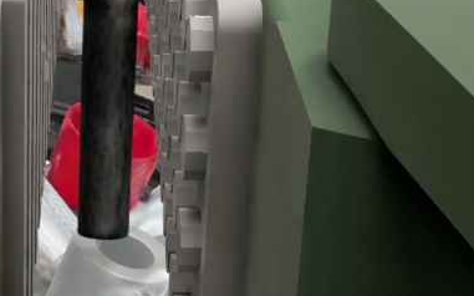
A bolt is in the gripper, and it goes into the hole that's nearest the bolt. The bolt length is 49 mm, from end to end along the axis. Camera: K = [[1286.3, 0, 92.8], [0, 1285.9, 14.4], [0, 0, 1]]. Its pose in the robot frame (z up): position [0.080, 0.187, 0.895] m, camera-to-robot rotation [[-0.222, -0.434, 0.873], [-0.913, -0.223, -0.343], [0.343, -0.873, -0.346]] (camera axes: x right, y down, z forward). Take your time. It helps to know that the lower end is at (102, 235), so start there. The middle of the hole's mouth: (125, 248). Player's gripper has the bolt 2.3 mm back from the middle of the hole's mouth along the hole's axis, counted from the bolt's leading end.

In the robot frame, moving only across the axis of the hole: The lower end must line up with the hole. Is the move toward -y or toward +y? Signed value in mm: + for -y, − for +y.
+4.0
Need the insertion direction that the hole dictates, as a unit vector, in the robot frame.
[0.00, 0.00, -1.00]
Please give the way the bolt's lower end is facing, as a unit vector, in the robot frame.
[-0.10, -0.30, -0.95]
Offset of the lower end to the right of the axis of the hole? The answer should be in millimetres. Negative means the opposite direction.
-2.8
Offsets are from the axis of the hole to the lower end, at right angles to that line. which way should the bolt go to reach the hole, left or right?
right
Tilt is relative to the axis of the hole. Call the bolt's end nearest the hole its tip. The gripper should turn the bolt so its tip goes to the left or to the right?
So the tip goes to the left.
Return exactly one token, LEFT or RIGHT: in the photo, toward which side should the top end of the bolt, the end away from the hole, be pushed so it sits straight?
RIGHT
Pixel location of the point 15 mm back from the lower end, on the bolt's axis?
(107, 105)
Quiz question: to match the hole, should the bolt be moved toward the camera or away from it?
Away from it
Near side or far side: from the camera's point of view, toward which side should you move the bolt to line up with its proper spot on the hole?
Far side
